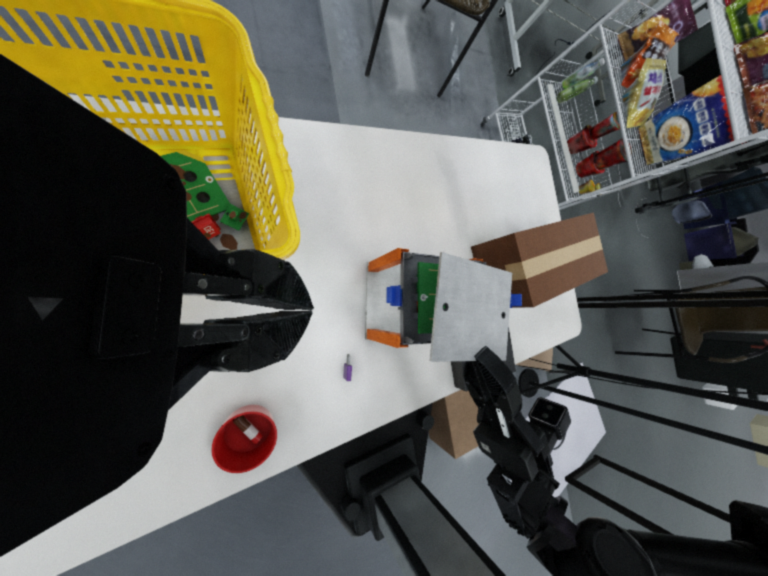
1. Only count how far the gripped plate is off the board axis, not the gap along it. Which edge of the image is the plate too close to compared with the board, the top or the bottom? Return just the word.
bottom
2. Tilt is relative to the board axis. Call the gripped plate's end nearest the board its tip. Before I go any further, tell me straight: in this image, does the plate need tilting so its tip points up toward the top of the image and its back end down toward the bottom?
No
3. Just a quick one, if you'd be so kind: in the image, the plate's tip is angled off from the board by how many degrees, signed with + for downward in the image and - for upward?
-4°
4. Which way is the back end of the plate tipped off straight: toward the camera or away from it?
The back end is tipped away from the camera.
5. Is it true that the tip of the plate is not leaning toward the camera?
No
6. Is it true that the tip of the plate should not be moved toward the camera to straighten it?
Yes
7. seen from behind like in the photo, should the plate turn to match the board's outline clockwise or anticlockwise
anticlockwise
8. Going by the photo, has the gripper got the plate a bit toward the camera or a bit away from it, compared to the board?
A bit toward the camera, 8.5 mm.
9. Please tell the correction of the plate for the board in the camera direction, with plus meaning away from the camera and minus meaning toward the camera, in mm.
+8.5 mm
